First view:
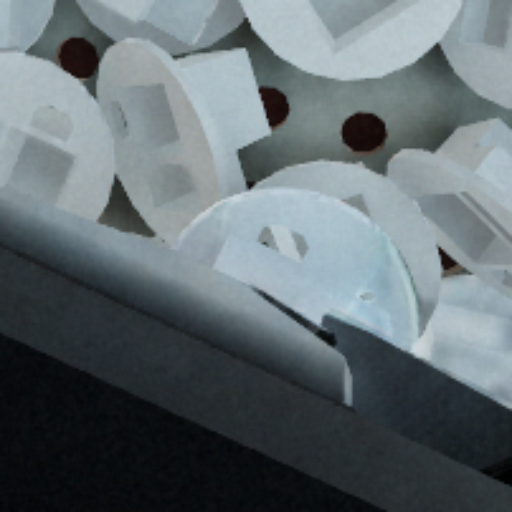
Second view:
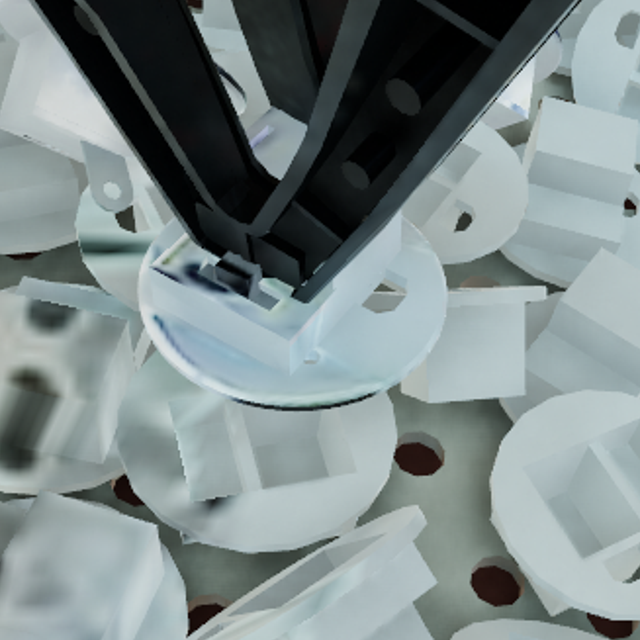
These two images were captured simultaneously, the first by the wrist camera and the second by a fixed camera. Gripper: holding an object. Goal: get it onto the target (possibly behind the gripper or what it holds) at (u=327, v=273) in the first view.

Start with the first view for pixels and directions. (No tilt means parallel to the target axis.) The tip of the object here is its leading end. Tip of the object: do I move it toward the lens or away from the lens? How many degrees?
Away from the lens, 4.0°
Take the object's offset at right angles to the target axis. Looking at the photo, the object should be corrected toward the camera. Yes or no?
No
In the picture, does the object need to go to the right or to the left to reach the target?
It needs to go to the right.
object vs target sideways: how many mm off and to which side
5.3 mm, left
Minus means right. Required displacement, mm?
-5.3 mm
